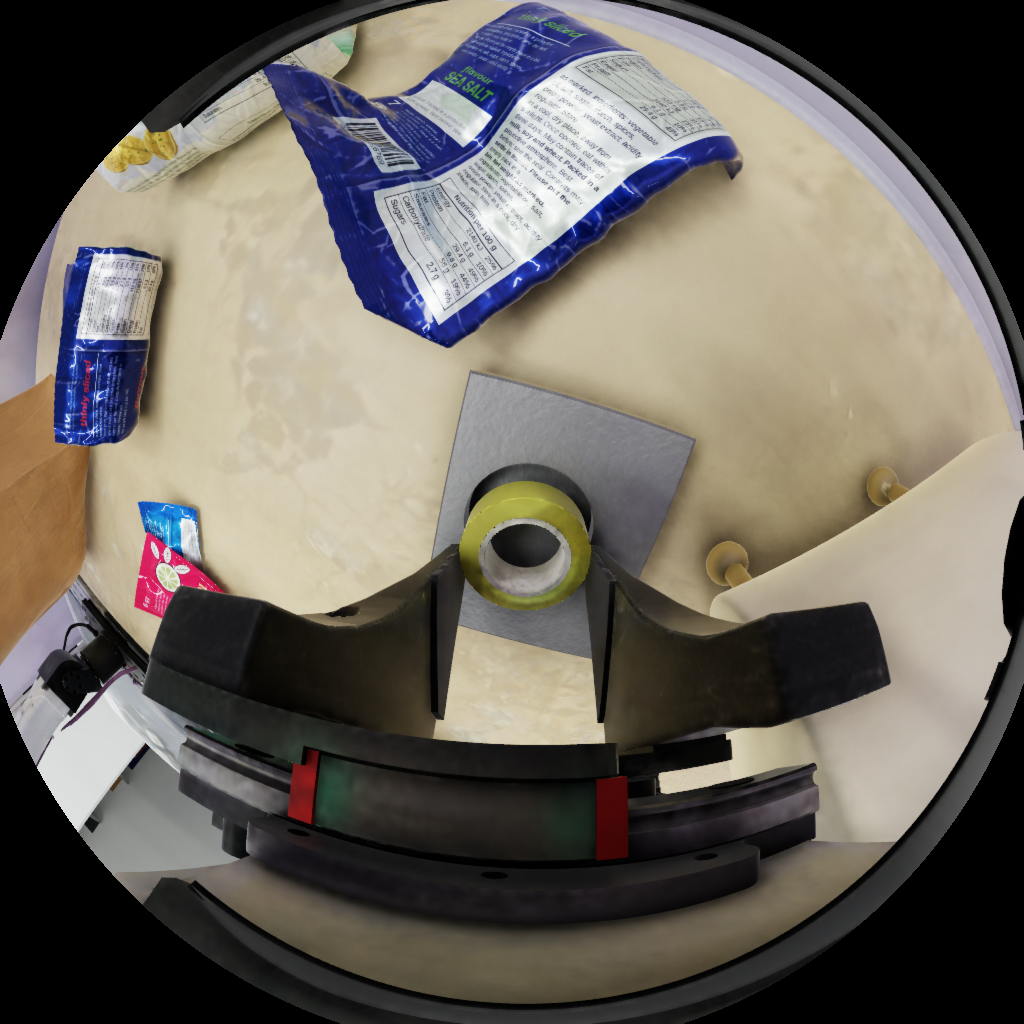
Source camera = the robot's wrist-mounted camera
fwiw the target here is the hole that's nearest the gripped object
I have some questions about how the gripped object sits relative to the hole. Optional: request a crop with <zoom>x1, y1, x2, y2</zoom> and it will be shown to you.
<zoom>390, 390, 650, 650</zoom>
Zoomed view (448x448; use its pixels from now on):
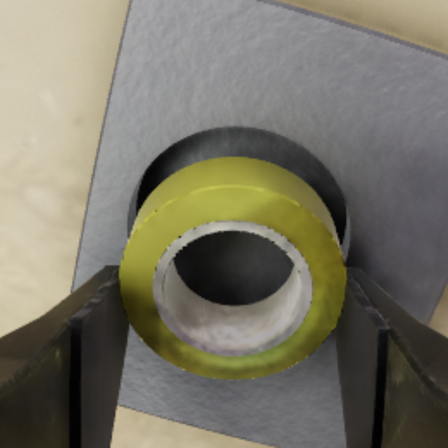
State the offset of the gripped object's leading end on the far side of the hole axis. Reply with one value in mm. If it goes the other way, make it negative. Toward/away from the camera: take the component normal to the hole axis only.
3
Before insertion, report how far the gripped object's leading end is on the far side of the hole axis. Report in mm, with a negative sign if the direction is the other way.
3
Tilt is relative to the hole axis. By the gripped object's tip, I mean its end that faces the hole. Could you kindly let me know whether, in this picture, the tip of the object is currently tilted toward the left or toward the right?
The tip is tilted toward the left.
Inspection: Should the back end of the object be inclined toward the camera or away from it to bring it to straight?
The back end should be inclined 3° toward the camera.
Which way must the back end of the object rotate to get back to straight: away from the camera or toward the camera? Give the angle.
Toward the camera, 3°
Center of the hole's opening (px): (237, 236)
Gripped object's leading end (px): (234, 254)
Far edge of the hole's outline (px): (220, 330)
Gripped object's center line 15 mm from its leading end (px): (232, 287)
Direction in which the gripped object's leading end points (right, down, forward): [0.05, -0.42, 0.91]
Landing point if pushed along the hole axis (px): (235, 249)
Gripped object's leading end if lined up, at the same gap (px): (236, 241)
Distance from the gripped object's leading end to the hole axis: 3 mm
